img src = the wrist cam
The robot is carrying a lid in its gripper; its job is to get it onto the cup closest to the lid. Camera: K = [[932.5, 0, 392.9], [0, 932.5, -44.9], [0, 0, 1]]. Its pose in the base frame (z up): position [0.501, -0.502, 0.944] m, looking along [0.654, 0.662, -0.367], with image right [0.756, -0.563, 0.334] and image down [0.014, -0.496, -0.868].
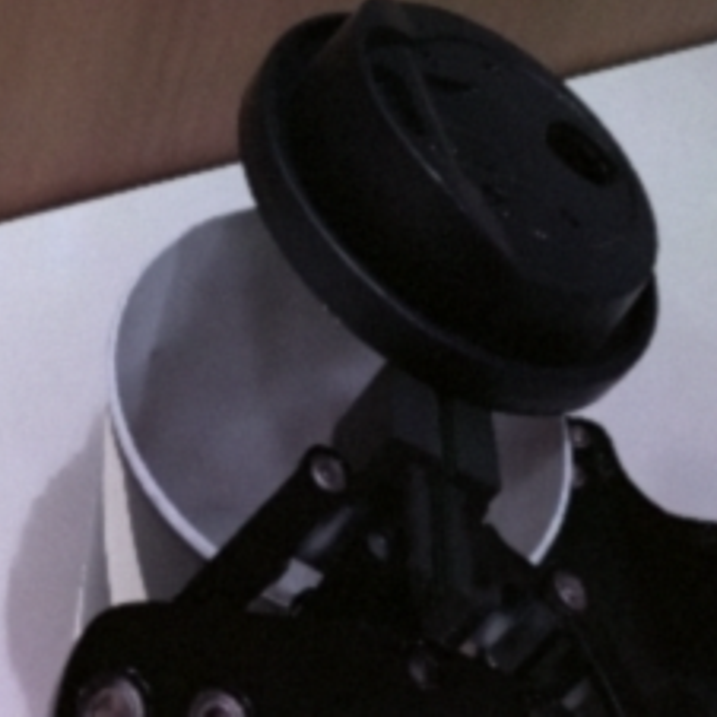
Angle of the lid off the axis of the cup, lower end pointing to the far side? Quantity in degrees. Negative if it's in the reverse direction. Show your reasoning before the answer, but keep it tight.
If it were straight, the lid would be seen about 56° from end-on
It's seen about 56° from end-on
Its tail end leans 56 - 56 = 0°
Answer: 0
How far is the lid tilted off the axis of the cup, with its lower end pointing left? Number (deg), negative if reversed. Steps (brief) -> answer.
Lower end at (444, 198)
20 mm back along its center line: (500, 128)
If it were straight, that would be at (481, 116)
The difference has a component of 22.8 px right
At about 5.38 px/mm, that's 22.8 / 5.38 = 4.2 mm
Its tail end leans asin(4.2 / 20) = 12° that way, so its lower end points left
Answer: 12
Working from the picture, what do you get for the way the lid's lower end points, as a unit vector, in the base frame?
[-0.11, 0.18, -0.98]
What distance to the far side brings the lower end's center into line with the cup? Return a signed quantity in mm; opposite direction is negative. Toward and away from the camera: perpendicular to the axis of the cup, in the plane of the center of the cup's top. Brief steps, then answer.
Lower end at (444, 198), cup at (350, 367)
Gap along the axis ≈ 26.5 mm
Pushed straight on, it lands at (398, 297)
Its miss has a component of 85.1 px to the far side
Scale that way ≈ 3.64 px/mm
Offset = 85.1 / 3.64 = 23.4 mm
Answer: -23.4
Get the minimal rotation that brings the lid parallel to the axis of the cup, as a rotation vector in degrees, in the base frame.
[-10, -7, 0]
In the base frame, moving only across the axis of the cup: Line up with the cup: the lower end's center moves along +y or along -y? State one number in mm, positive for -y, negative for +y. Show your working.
Move right ≈ -2.9 mm, along [0.59, -0.81, 0.00]
Move to the far side ≈ -23.3 mm, along [0.81, 0.59, 0.00]
y: -2.9 × -0.81 + -23.3 × 0.59 = -11.4 mm
Answer: 11.4
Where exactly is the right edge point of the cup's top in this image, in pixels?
(572, 485)
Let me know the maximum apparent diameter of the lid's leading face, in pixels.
476 px
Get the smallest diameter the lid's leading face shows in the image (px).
267 px
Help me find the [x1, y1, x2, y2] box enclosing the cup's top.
[107, 203, 572, 621]
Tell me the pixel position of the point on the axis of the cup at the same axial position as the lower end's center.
(398, 260)
